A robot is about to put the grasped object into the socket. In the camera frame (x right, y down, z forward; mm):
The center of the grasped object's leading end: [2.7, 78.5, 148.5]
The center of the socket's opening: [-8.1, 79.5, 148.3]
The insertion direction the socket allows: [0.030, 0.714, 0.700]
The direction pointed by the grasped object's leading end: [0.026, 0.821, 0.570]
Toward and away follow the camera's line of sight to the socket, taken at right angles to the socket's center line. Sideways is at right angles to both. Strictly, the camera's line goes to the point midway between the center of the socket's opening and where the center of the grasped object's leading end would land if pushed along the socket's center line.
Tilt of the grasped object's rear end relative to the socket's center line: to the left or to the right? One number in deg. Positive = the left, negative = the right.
-2
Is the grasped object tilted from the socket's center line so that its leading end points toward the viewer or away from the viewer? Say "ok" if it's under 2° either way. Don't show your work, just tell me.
Toward
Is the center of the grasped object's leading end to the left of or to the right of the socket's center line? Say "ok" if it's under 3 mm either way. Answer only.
Right
